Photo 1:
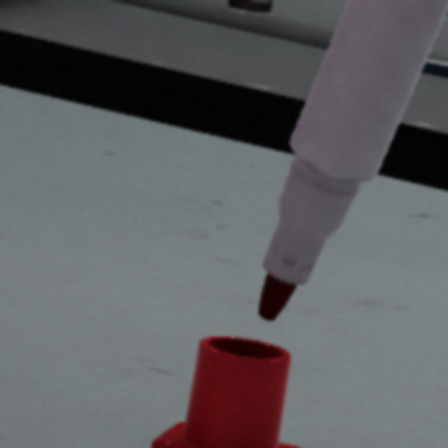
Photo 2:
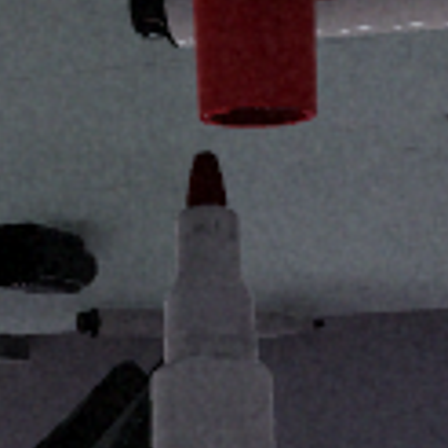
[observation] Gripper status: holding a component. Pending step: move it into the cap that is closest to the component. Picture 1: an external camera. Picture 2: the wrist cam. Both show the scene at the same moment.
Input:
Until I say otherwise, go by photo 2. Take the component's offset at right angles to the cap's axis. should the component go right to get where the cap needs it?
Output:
yes
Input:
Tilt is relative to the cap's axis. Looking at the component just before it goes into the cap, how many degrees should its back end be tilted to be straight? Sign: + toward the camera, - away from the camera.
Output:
-17°
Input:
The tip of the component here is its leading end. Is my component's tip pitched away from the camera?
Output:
Yes.
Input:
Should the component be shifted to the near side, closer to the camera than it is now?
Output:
Yes
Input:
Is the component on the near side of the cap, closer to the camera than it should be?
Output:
No
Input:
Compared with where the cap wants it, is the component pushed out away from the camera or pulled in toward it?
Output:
Pushed out
